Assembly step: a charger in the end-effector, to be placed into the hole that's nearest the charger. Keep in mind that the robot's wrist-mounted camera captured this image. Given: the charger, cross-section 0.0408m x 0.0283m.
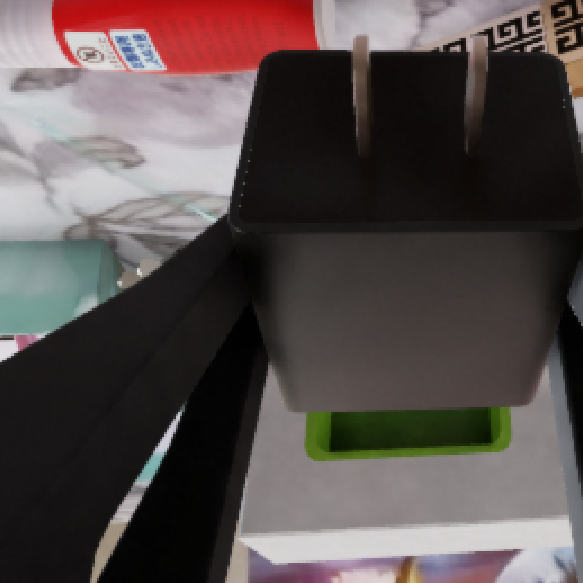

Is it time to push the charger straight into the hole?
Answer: No. Swing the charger's tail end 6.2° toward the bottom of the picture, pivoting on its leading end. Shift the charger 1.8 mm left and 7.8 mm toward the top of the picture. Then slide it straight in.

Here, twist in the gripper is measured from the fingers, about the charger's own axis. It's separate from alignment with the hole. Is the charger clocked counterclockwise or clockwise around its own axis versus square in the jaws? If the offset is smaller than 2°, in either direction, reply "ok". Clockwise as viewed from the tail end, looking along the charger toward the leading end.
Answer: ok

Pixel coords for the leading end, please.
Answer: (411, 324)

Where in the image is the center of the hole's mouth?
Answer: (409, 379)

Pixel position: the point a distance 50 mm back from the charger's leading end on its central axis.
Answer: (414, 139)

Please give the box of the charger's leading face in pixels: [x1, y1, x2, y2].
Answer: [278, 249, 539, 415]

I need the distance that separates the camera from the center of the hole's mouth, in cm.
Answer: 19.5 cm

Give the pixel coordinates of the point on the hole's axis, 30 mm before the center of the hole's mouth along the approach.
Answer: (406, 336)

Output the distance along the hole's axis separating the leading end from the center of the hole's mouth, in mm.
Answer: 59.2 mm

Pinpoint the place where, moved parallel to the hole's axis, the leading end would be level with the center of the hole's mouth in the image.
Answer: (415, 414)

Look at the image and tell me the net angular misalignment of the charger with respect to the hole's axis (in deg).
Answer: 6.2°
